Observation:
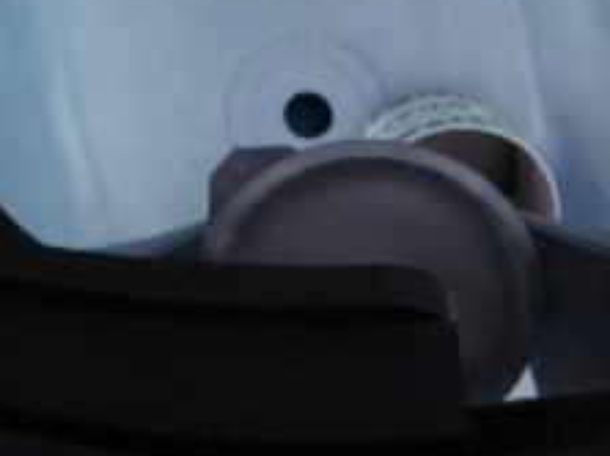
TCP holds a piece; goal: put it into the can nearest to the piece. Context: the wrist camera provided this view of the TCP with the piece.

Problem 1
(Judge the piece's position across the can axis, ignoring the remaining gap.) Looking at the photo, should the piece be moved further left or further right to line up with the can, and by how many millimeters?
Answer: Further right, 24 mm
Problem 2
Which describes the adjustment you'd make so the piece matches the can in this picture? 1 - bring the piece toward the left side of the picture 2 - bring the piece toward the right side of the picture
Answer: 2
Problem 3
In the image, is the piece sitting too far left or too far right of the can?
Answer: Left
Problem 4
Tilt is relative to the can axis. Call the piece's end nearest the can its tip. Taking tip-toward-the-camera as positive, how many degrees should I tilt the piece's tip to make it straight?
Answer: 13 degrees
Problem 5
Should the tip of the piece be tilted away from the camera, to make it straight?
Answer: No
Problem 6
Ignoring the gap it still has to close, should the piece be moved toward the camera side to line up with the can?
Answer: No
